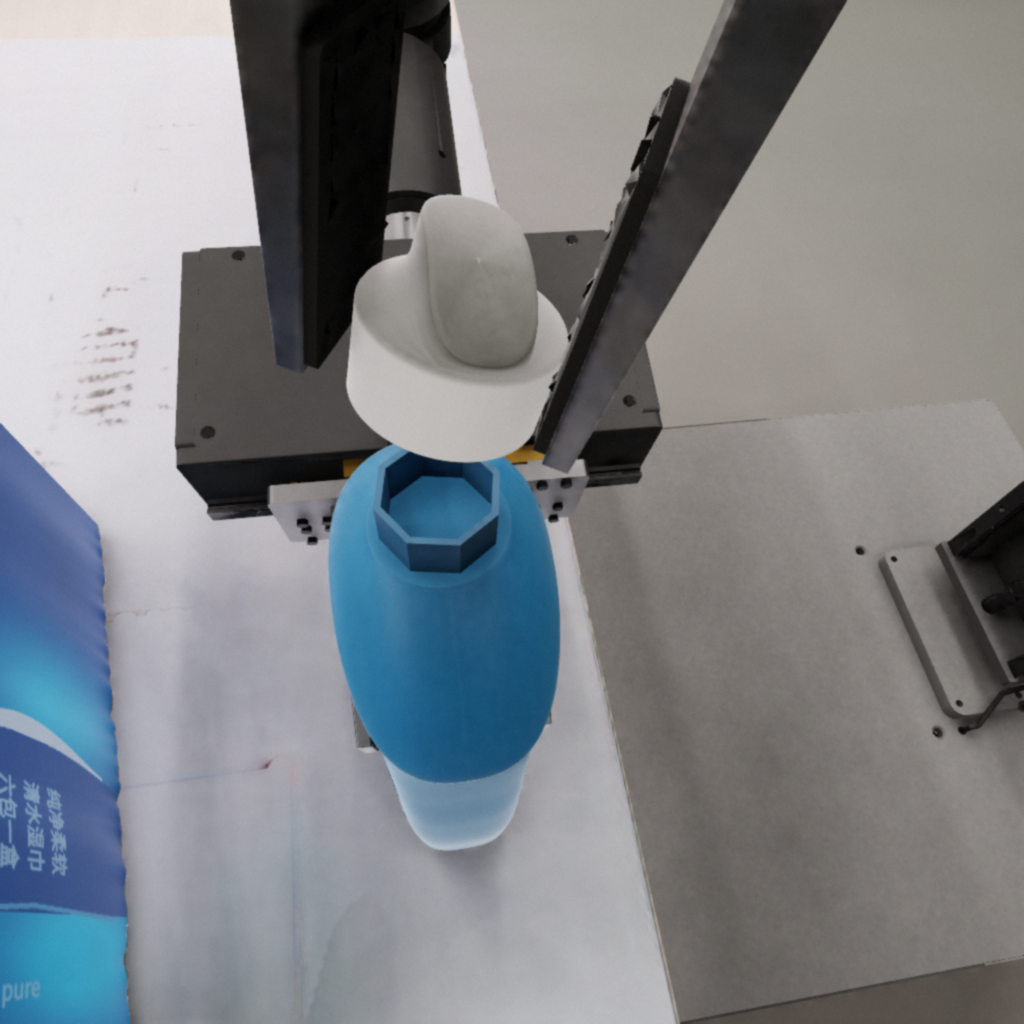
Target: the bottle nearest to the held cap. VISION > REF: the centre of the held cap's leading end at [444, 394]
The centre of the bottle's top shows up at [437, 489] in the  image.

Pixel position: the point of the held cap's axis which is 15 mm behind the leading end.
[464, 316]

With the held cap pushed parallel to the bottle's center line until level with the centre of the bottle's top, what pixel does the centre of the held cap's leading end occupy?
[448, 495]

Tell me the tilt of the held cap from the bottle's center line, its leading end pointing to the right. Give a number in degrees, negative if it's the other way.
-13

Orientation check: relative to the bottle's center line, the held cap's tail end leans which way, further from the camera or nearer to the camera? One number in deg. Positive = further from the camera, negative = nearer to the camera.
+12

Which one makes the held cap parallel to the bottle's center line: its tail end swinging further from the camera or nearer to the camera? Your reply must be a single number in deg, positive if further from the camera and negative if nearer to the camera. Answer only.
-12

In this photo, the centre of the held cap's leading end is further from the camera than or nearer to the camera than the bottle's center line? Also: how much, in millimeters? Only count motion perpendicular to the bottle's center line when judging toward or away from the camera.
1 mm nearer

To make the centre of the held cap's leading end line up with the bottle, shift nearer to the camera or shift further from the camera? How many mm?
1 mm further

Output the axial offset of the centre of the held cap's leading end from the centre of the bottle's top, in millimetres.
32
